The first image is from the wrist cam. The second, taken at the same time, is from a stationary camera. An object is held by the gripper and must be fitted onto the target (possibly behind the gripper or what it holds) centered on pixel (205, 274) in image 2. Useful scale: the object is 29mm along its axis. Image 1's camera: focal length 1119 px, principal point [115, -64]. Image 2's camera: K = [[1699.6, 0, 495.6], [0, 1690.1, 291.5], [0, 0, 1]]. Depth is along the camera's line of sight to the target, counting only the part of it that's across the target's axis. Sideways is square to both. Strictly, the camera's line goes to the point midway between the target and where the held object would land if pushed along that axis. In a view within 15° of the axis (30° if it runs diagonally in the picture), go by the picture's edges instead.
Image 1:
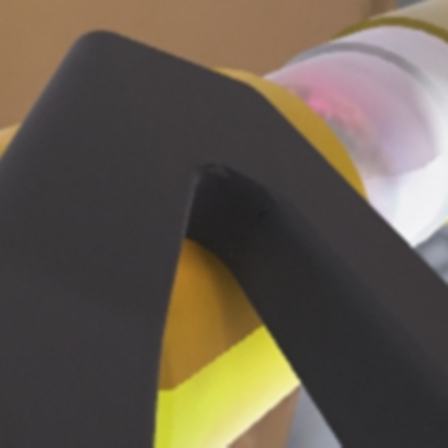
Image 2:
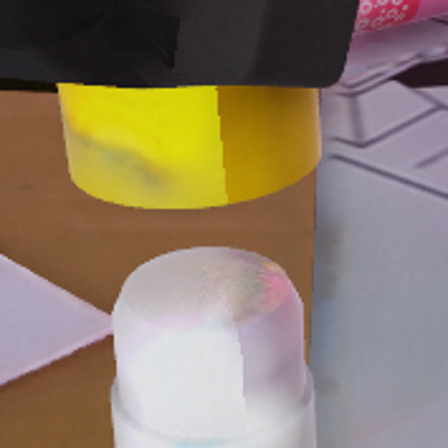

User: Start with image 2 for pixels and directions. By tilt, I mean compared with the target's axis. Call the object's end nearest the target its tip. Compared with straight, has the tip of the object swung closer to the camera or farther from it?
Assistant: closer
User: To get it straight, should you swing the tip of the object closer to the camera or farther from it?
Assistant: farther
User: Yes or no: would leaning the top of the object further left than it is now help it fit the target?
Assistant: no
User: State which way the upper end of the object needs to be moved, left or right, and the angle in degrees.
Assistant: Right, 2 degrees
